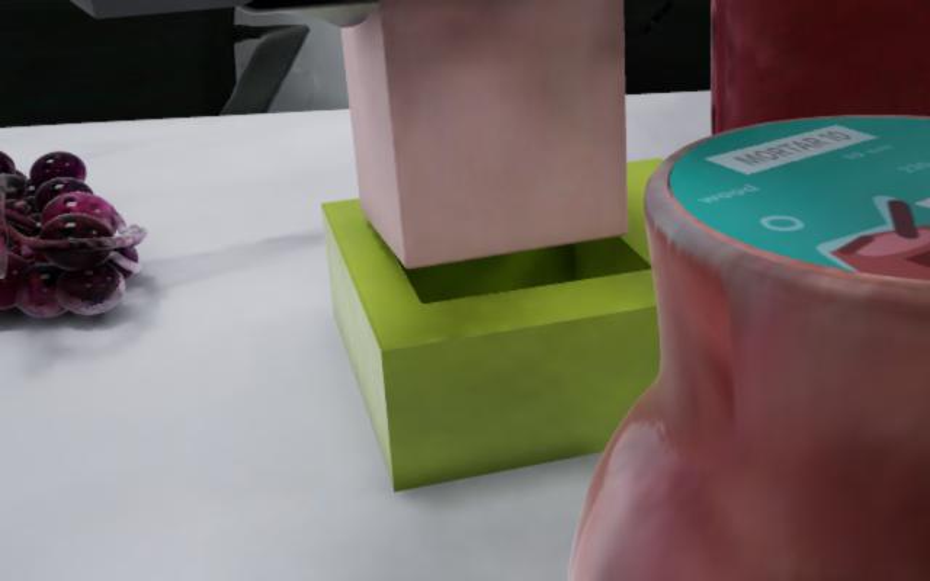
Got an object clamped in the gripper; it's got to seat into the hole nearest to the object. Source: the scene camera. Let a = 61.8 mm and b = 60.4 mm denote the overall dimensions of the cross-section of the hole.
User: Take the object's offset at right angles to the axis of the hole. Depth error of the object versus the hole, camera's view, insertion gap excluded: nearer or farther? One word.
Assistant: farther
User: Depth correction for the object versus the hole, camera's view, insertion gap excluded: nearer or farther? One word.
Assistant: nearer
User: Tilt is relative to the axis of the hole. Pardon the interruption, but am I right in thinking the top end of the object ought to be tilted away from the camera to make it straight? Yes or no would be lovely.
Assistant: No
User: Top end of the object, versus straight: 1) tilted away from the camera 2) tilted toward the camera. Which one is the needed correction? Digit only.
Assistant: 2
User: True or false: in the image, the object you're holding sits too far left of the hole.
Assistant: True
